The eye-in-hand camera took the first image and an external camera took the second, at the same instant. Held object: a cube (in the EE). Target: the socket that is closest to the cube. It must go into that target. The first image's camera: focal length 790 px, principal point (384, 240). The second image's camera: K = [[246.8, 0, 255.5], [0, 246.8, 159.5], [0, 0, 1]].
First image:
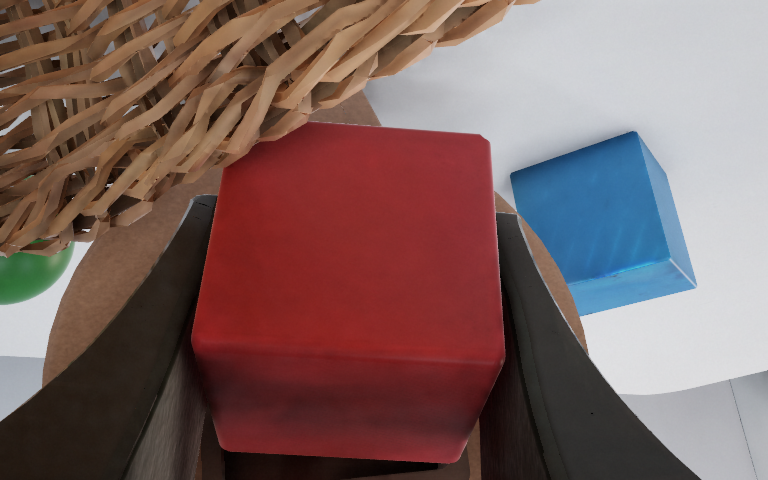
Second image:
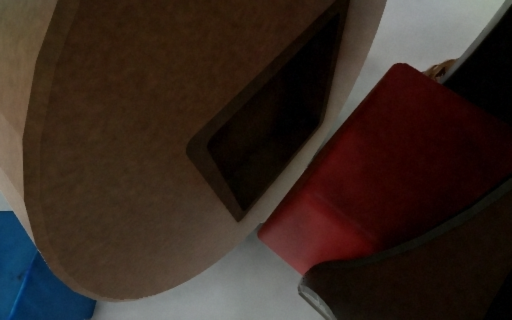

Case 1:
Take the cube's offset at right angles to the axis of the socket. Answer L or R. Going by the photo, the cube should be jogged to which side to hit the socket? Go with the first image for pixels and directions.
L
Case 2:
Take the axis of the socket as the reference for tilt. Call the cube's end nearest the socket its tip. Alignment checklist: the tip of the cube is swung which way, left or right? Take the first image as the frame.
right
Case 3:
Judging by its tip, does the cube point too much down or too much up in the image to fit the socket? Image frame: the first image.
down
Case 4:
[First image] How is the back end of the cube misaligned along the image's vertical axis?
Tilted up
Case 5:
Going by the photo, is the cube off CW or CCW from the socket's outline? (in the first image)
It's off 9° CW.
